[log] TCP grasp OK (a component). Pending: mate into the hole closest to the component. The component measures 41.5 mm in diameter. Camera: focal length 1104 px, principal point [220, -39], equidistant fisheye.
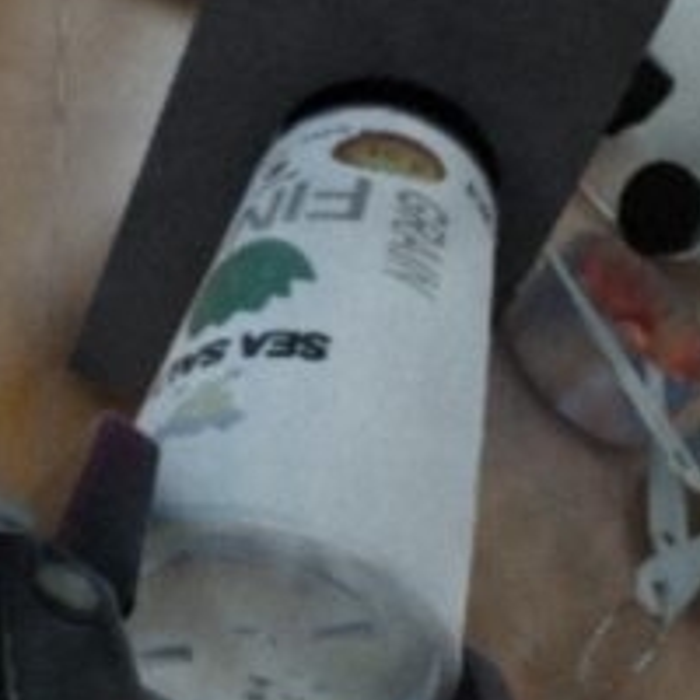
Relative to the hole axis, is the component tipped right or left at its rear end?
Right
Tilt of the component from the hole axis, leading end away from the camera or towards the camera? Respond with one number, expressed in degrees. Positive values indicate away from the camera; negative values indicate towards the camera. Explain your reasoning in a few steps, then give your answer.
If it were straight, the component would be seen about 27° from end-on
It's seen about 31° from end-on
Its rear end leans 31 - 27 = 4° away from the camera, so its leading end points towards the camera
Answer: -4
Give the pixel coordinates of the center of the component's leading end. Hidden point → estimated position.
[371, 216]
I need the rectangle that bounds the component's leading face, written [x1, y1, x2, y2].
[248, 101, 497, 319]
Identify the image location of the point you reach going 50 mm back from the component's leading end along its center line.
[320, 409]
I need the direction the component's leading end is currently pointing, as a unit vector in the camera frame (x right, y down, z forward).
[0.24, -0.29, 0.93]
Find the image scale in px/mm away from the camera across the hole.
5.2
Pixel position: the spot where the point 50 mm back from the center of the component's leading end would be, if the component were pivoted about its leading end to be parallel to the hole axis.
[313, 387]
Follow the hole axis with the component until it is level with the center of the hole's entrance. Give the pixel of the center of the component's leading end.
[380, 188]
